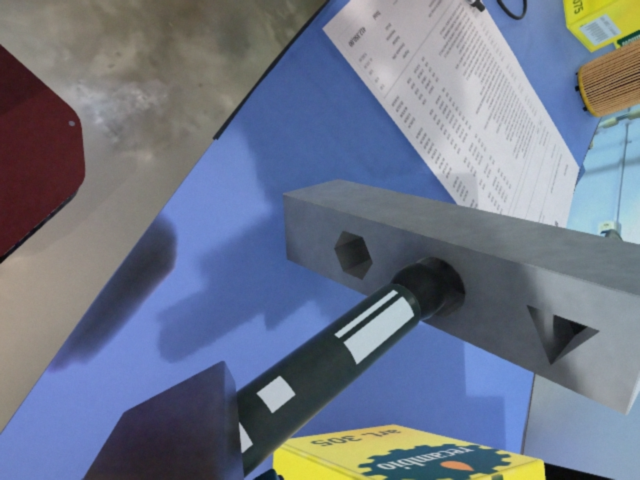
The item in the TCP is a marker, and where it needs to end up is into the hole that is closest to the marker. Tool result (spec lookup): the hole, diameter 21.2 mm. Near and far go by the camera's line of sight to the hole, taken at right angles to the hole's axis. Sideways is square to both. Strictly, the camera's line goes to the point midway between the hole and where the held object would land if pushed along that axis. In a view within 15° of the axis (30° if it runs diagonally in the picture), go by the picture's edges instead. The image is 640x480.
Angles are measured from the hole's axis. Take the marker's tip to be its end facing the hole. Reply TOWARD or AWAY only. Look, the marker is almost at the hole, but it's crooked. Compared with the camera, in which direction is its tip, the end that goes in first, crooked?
TOWARD

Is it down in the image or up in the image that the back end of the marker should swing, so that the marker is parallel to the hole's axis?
up

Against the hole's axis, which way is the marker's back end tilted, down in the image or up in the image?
down

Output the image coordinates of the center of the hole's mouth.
x=435, y=287

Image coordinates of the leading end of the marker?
x=426, y=284

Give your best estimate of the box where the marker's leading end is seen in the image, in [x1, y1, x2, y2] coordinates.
[405, 262, 447, 306]

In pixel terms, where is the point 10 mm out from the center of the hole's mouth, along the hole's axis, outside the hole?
x=418, y=297

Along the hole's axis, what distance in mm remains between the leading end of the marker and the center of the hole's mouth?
3.6 mm

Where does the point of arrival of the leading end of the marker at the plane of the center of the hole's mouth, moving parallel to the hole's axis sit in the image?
x=432, y=280

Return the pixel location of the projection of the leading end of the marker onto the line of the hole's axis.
x=429, y=290

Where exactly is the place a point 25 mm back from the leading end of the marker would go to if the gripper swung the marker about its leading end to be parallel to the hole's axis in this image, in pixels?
x=377, y=313

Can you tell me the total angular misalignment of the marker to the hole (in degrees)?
7
